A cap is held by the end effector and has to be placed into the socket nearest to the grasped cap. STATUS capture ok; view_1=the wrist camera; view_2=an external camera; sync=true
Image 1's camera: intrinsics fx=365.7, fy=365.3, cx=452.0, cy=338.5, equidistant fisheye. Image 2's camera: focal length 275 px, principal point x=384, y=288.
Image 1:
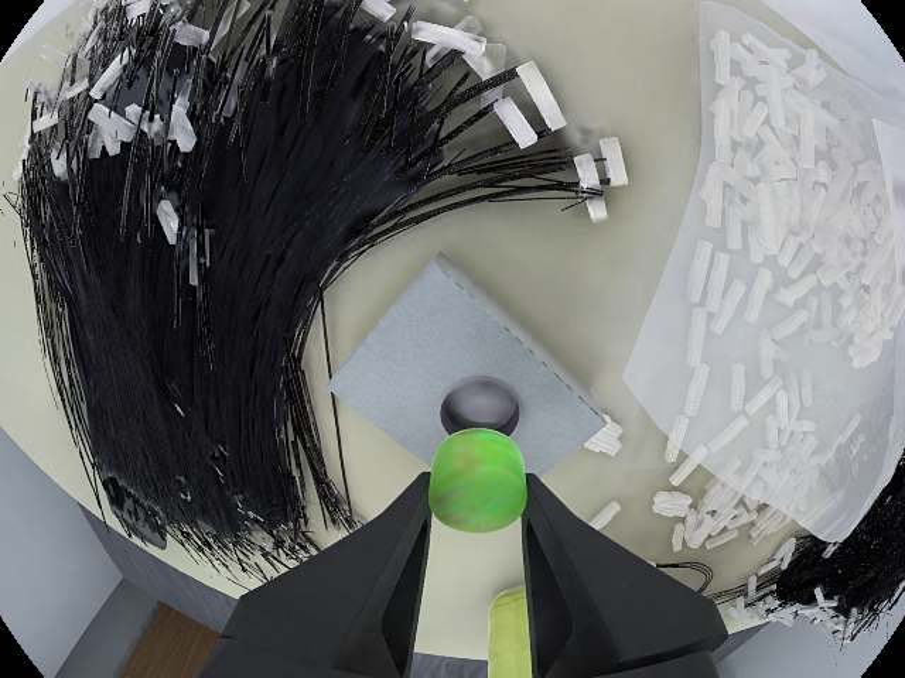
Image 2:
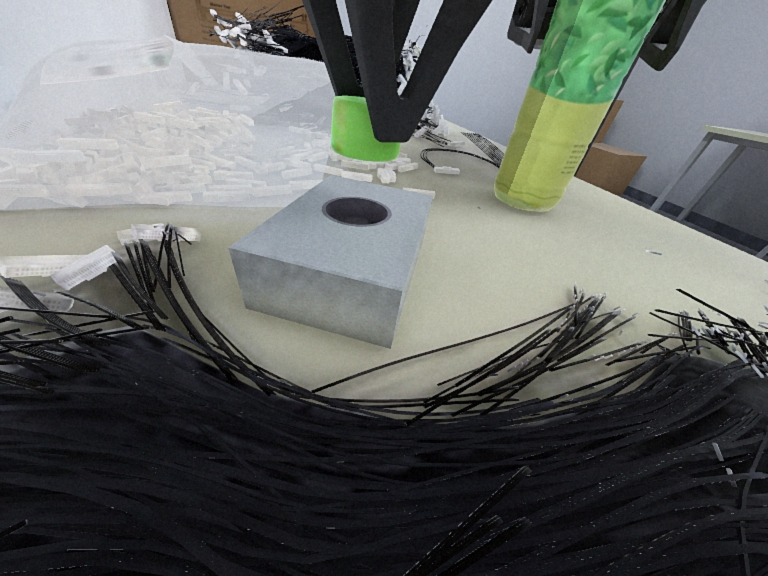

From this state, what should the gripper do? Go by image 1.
Shift the cap 0.7 mm right and 2.0 mm towards the camera. Then guide it straight in.
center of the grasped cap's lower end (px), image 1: x=477, y=463
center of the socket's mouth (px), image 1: x=479, y=415
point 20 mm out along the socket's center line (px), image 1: x=480, y=445
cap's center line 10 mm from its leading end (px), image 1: x=477, y=484
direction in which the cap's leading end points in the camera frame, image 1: [0.06, -0.36, 0.93]
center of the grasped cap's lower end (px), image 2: x=365, y=151
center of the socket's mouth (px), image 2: x=357, y=210
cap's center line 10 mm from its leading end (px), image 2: x=367, y=126
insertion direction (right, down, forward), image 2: [-0.11, 0.77, 0.63]
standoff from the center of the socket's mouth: 27.7 mm
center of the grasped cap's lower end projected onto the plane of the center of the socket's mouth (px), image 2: x=361, y=210
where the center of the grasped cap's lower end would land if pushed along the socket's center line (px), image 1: x=478, y=419
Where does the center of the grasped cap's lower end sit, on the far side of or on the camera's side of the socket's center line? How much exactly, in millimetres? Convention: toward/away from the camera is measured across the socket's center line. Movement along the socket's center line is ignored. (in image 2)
0.2 mm to the far side
